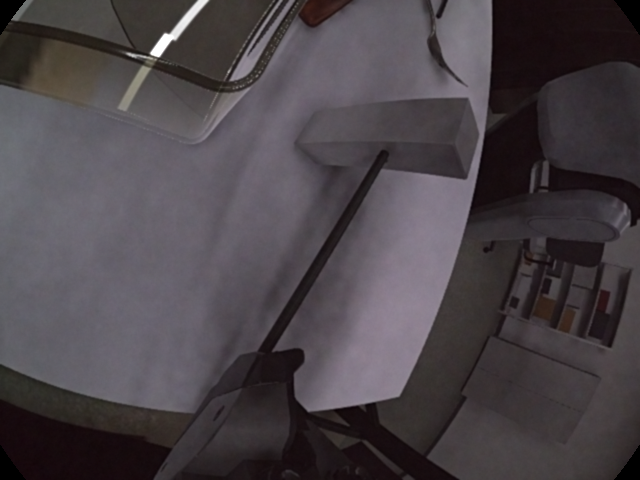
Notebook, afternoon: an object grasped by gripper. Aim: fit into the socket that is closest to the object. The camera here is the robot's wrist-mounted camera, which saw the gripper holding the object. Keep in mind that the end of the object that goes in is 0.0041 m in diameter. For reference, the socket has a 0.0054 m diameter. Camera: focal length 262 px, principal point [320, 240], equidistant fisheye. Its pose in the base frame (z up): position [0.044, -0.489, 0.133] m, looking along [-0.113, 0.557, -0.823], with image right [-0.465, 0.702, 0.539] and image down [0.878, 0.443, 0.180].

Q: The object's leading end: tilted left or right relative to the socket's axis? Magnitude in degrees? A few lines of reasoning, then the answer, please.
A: Leading end at [385, 151]
50 mm back along its center line: [320, 259]
If it were straight, that would be at [328, 264]
The difference has a component of 8.8 px left
At about 2.81 px/mm, that's 8.8 / 2.81 = 3.1 mm
Its tail end leans asin(3.1 / 50) = 4° that way, so its leading end points right
So: right, 4 deg
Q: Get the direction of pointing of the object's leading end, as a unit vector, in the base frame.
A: [-1.00, 0.05, 0.04]
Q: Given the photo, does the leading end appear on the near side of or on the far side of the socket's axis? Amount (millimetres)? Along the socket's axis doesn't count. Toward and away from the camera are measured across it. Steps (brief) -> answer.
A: Leading end at [385, 151], socket at [382, 158]
Gap along the axis ≈ 0.3 mm
Pushed straight in, it lands at [386, 150]
Its miss has a component of 8.9 px to the near side
Scale that way ≈ 1.16 px/mm
Offset = 8.9 / 1.16 = 7.7 mm
So: near side, 7.7 mm
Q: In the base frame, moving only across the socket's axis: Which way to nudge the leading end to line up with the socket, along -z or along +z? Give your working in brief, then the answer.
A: Move right ≈ 0.0 mm, along [0.00, 0.79, 0.62]
Move to the far side ≈ 7.7 mm, along [0.00, 0.62, -0.79]
z: 0.0 × 0.62 + 7.7 × -0.79 = -6.1 mm
So: -z
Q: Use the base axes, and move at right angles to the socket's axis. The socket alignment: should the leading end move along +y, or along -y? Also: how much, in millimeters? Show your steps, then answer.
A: Move right ≈ 0.0 mm, along [0.00, 0.79, 0.62]
Move to the far side ≈ 7.7 mm, along [0.00, 0.62, -0.79]
y: 0.0 × 0.79 + 7.7 × 0.62 = 4.8 mm
So: +y, 4.8 mm
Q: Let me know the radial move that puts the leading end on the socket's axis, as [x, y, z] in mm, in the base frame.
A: [0.0, 4.7, -6.1]
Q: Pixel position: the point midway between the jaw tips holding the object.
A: [243, 375]
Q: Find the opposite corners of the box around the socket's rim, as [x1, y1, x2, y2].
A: [376, 154, 387, 162]
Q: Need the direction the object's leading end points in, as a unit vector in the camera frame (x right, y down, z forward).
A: [0.52, -0.85, 0.11]
